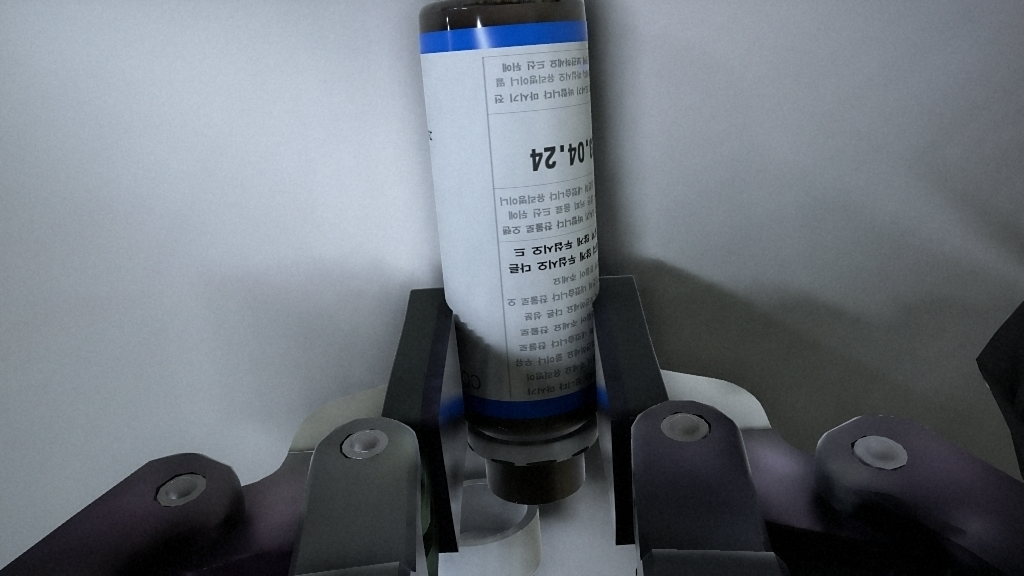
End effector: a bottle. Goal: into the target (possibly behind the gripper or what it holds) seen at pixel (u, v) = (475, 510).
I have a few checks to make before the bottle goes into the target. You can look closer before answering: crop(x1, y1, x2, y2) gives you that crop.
crop(270, 46, 800, 576)
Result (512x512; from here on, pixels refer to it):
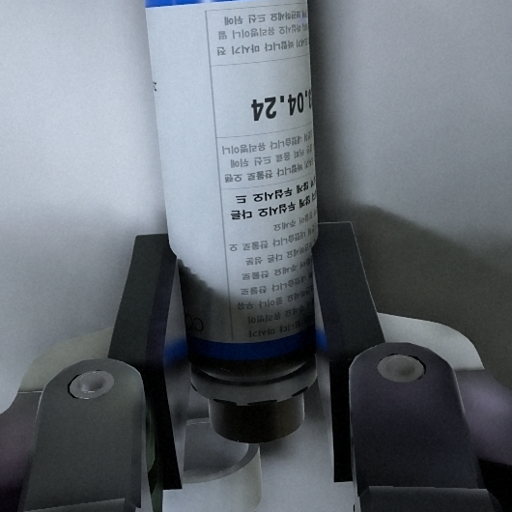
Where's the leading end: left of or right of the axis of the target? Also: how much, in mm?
Right, 11 mm
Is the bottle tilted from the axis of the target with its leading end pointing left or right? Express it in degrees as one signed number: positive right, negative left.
-1.5
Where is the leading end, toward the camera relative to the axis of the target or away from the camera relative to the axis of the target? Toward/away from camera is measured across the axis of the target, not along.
Toward
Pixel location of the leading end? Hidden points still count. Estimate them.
[257, 419]
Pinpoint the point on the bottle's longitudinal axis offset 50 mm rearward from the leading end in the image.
[235, 132]
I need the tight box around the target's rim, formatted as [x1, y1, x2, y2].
[148, 422, 248, 477]
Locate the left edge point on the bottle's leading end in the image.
[210, 423]
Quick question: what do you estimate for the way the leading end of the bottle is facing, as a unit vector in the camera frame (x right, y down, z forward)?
[0.08, 0.96, 0.28]
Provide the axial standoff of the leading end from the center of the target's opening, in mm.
6 mm
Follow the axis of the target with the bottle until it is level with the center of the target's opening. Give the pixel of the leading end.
[260, 447]
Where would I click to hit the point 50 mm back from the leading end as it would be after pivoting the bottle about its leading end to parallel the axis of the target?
[227, 132]
